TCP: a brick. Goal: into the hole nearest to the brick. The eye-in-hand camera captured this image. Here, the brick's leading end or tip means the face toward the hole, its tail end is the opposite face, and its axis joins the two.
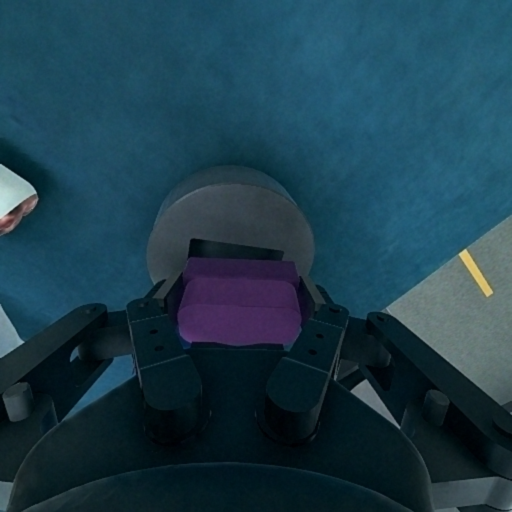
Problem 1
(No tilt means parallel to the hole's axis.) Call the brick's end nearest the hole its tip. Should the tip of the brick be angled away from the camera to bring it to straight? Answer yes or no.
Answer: no

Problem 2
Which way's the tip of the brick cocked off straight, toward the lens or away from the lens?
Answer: Away

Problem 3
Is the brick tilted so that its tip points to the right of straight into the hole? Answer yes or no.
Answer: yes

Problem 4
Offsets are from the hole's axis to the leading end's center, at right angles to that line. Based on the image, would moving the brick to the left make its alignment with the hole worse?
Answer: No

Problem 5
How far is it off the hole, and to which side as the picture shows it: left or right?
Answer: 3 mm to the right

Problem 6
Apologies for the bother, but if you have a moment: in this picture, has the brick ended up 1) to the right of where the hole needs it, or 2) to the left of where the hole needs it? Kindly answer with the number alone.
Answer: 1

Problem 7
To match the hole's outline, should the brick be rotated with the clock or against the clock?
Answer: with

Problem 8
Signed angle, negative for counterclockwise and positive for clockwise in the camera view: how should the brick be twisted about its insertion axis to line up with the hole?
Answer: 11°

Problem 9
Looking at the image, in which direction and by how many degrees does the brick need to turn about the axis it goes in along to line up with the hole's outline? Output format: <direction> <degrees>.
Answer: clockwise 11

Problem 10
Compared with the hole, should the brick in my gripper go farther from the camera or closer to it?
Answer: It should go farther from the camera.

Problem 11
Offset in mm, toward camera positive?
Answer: 2 mm

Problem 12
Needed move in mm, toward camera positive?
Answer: -2 mm
